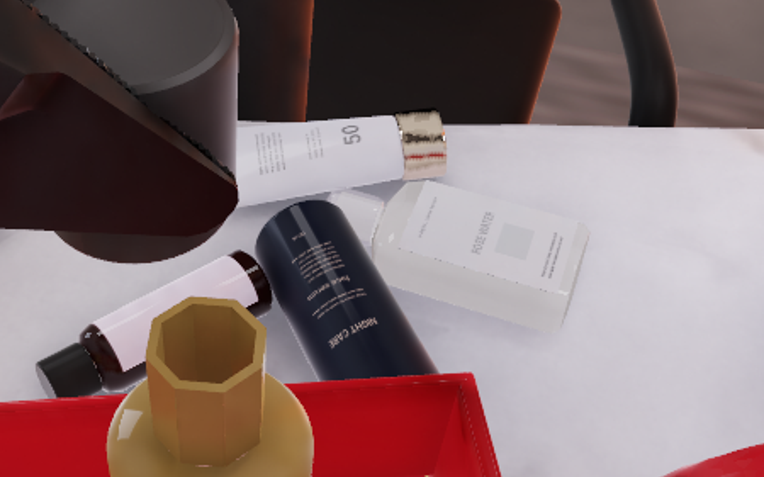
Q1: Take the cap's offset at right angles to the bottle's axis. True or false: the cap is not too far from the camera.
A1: True
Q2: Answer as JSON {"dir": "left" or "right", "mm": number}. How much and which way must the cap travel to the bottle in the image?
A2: {"dir": "right", "mm": 7}
